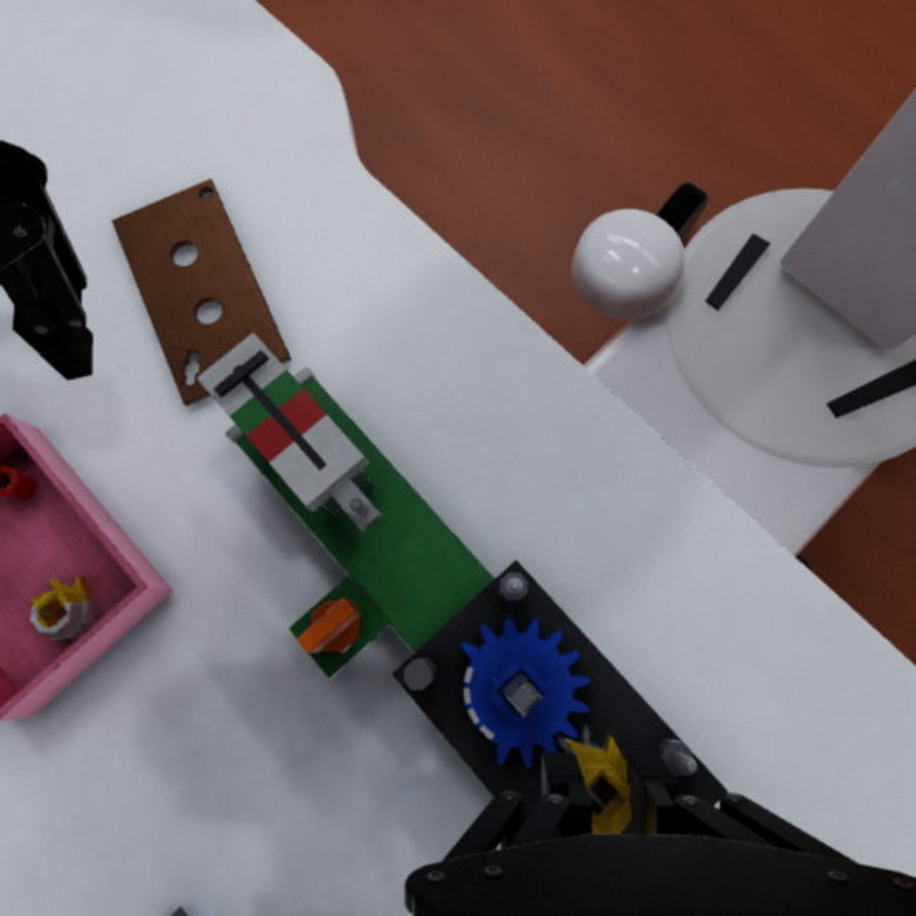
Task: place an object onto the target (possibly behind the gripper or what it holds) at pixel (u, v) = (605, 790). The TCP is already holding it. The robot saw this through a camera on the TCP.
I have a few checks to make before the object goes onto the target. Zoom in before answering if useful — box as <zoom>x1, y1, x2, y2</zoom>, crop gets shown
<zoom>510, 706, 720, 916</zoom>
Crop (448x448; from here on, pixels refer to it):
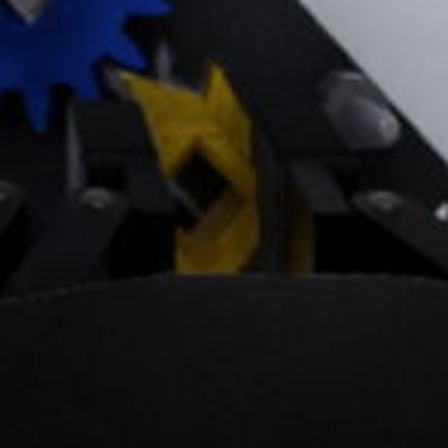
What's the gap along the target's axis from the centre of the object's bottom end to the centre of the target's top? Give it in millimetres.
Unclear from nearly end-on: probably 0 to 11 mm. A look from the side would settle it.
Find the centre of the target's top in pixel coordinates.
[204, 181]
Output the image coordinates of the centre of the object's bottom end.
[183, 180]
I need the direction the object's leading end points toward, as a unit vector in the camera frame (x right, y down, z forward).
[0.03, 0.24, 0.97]
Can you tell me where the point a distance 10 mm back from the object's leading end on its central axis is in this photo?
[195, 197]
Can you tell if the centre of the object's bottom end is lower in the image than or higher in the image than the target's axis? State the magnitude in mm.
0.4 mm higher
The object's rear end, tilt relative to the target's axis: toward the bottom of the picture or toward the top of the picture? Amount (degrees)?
0°
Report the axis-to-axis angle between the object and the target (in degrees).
0
